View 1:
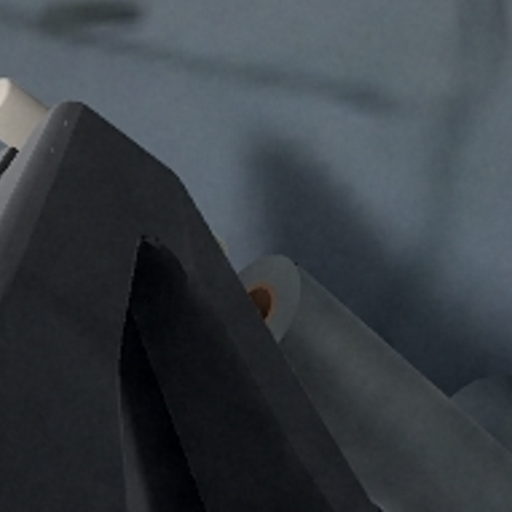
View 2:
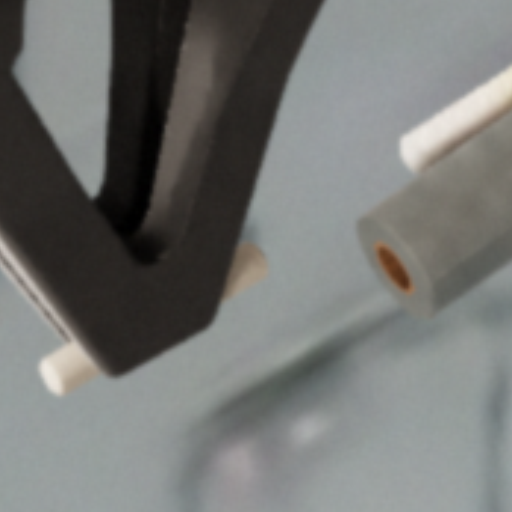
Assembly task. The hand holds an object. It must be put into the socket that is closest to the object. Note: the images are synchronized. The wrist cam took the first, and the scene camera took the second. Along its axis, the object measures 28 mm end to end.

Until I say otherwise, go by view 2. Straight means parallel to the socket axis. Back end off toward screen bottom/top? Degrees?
Toward screen top, 4°
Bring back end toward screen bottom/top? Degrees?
Toward screen bottom, 4°
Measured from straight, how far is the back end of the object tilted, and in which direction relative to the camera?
4°, toward the camera
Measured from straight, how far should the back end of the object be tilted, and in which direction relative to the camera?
4°, away from the camera
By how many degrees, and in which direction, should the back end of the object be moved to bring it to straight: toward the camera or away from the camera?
4°, away from the camera
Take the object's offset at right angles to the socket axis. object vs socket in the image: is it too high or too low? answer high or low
high
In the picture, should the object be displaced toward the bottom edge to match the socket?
Yes
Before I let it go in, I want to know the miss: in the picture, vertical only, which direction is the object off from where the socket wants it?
Up
